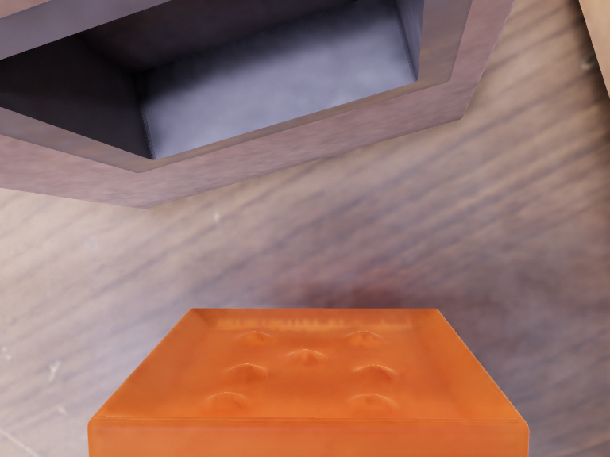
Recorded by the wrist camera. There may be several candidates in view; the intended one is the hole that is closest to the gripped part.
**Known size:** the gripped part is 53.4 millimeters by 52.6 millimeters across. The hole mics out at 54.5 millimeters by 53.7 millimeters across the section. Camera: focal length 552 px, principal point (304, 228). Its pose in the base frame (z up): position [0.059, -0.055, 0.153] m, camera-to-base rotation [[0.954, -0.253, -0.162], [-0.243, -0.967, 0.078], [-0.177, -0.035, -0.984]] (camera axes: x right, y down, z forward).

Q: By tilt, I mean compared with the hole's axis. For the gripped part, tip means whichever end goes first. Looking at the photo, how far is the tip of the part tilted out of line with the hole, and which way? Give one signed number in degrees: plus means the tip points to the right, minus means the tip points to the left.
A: 13°
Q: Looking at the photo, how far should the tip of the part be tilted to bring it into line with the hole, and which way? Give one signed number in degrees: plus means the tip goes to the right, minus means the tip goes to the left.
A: -13°
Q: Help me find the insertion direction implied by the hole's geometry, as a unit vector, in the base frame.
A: [0.00, 1.00, 0.00]
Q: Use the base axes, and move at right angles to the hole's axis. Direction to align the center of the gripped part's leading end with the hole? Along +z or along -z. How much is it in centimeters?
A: +z, 1.29 cm
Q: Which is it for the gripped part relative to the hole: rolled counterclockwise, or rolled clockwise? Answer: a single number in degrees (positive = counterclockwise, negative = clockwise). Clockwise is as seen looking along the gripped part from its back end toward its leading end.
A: -7
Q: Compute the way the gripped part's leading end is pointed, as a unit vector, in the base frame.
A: [0.26, 0.95, 0.15]
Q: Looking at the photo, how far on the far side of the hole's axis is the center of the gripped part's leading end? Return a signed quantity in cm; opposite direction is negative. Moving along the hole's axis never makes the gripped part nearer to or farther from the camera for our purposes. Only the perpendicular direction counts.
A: 1.31
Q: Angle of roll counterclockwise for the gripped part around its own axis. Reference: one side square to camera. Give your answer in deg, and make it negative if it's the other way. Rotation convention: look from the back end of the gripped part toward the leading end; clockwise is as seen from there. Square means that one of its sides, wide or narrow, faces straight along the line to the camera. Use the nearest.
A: 1
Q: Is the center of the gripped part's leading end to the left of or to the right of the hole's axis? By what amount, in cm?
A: right, 0.06 cm
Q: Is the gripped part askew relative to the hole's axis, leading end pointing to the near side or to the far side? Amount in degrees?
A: near side, 12°
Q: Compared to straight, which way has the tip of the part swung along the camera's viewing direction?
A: Toward the camera
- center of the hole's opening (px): (240, 82)
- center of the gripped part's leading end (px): (310, 348)
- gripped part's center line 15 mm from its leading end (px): (310, 433)
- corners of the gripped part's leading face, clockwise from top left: (188, 306), (439, 307), (533, 423), (83, 420)
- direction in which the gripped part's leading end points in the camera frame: [-0.01, -0.99, -0.12]
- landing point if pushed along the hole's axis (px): (250, 108)
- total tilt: 18°
